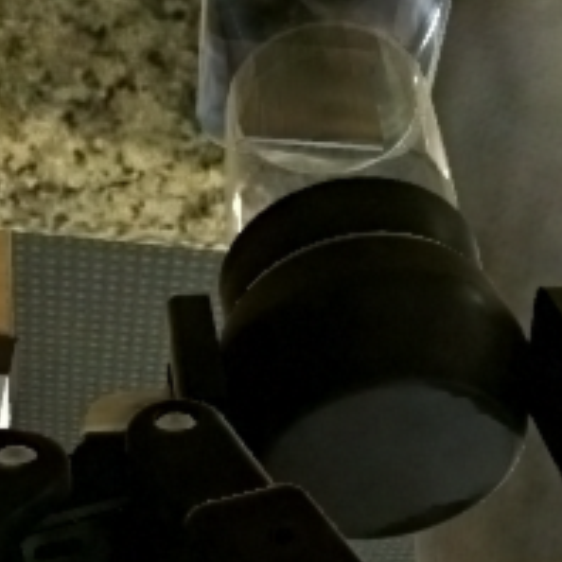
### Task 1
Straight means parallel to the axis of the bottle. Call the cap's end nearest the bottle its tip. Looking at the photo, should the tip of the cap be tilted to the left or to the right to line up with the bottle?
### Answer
To the right.
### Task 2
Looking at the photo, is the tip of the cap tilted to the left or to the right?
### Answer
To the left.
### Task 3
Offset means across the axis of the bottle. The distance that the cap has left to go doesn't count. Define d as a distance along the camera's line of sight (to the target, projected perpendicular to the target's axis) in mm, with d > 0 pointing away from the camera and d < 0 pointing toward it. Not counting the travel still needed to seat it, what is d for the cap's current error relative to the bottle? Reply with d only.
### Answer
2
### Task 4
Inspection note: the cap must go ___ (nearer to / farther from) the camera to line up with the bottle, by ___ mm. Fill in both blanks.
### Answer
Nearer to, 2 mm
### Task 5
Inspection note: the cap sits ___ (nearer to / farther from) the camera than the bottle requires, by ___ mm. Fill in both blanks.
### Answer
Farther from, 2 mm
